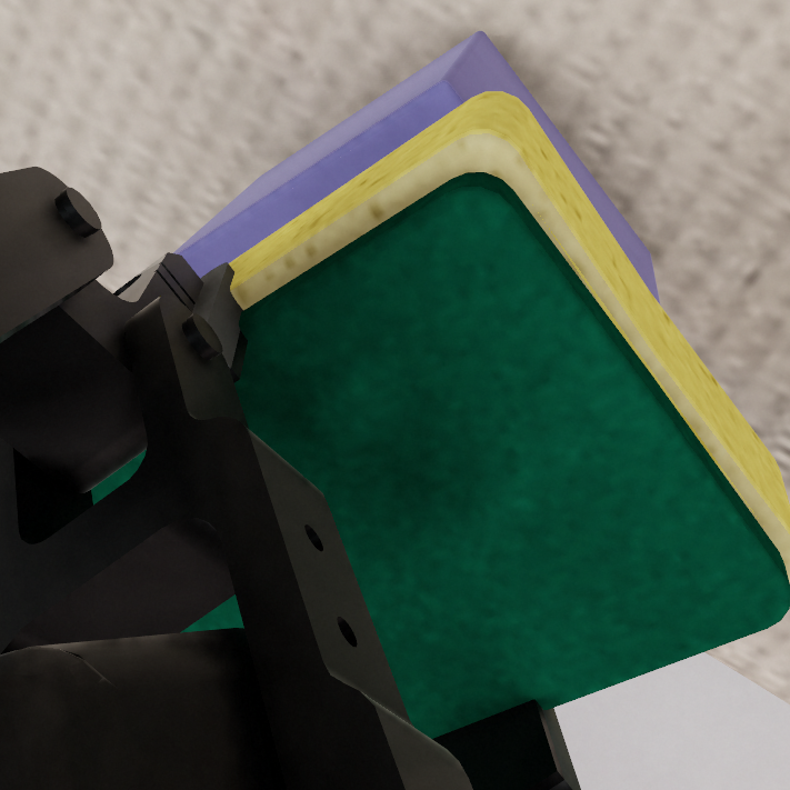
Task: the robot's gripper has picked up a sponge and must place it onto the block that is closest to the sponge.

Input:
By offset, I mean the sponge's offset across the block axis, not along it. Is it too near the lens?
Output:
No
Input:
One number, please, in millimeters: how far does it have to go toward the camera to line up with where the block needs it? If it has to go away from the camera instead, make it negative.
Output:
+4.4 mm
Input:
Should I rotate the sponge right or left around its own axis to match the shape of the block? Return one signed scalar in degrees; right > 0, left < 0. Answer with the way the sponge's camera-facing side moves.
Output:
1
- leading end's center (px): [365, 440]
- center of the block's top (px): [403, 327]
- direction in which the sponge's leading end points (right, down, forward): [0.22, -0.37, 0.90]
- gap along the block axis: 36.9 mm
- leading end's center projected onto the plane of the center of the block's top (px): [400, 348]
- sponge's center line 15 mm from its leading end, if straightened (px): [345, 489]
